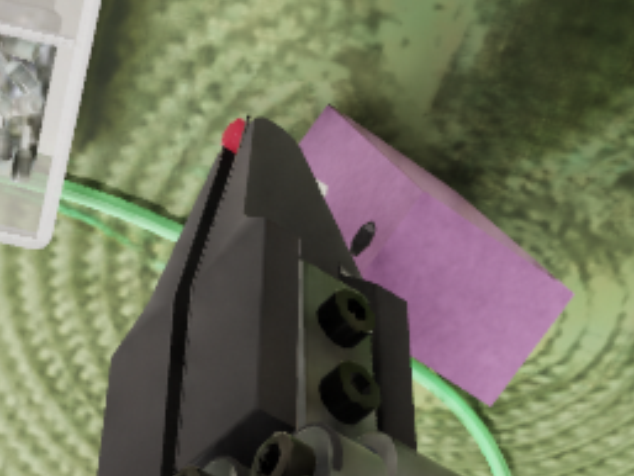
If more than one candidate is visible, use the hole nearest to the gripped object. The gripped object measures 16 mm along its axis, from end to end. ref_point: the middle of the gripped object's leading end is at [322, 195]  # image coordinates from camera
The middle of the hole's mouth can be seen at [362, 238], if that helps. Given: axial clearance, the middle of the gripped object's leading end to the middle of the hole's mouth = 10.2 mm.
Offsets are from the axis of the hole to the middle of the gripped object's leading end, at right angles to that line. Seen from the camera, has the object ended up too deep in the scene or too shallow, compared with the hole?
Too shallow
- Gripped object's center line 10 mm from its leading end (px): [262, 154]
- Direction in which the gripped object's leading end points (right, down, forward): [0.78, 0.55, 0.29]
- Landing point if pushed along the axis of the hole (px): [381, 234]
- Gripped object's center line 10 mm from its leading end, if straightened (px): [262, 155]
